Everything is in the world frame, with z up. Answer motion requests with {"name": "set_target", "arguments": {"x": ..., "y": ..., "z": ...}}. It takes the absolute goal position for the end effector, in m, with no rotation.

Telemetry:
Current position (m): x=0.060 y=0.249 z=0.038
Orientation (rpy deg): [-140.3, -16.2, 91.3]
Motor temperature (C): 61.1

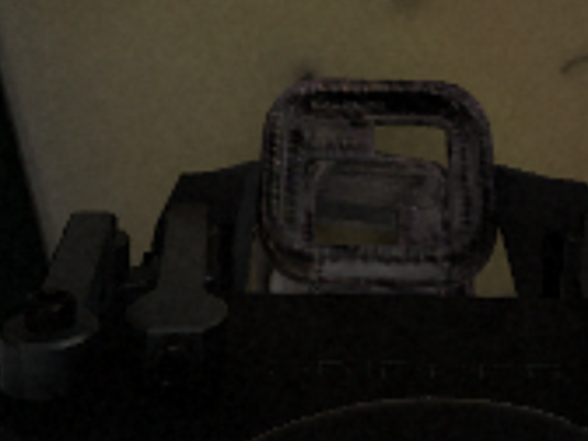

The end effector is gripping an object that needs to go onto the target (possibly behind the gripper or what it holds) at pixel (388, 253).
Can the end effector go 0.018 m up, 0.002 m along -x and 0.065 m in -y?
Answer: {"name": "set_target", "arguments": {"x": 0.058, "y": 0.184, "z": 0.056}}

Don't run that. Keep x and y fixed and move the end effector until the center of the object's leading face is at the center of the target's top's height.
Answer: {"name": "set_target", "arguments": {"x": 0.060, "y": 0.249, "z": 0.027}}
